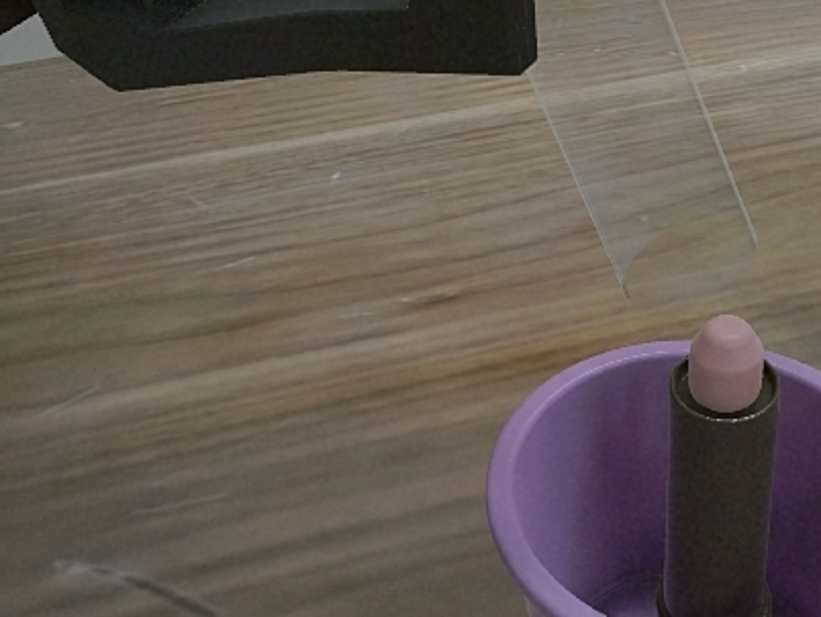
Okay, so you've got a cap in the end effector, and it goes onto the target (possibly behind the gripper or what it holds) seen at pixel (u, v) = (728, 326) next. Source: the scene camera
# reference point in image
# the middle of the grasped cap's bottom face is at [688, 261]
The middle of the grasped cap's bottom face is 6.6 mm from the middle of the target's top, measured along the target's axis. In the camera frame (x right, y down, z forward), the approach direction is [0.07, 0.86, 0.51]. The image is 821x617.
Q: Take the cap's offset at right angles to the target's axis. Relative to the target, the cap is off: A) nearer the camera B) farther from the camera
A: B
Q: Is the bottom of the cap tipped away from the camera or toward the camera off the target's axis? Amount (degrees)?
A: 0.0°
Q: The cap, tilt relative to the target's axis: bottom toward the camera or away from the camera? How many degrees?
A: 0.0°
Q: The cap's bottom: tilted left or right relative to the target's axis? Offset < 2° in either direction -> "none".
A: right
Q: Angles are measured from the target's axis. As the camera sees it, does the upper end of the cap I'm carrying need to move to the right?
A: Yes
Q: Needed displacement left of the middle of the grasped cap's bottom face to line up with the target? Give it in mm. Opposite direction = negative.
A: -5.6
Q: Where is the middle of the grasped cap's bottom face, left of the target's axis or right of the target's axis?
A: left
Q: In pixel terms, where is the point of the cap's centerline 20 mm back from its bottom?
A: [637, 142]
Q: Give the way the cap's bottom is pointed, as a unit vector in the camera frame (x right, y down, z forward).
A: [0.41, 0.82, 0.41]
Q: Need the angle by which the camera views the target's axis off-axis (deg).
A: 51.2°
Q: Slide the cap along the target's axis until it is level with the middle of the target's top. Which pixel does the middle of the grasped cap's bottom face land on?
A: [687, 299]
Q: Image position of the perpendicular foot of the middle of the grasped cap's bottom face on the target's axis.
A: [729, 287]
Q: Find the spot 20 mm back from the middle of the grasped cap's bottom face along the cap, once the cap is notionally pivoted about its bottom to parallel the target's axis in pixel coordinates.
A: [691, 135]
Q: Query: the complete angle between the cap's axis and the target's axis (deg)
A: 20.4°
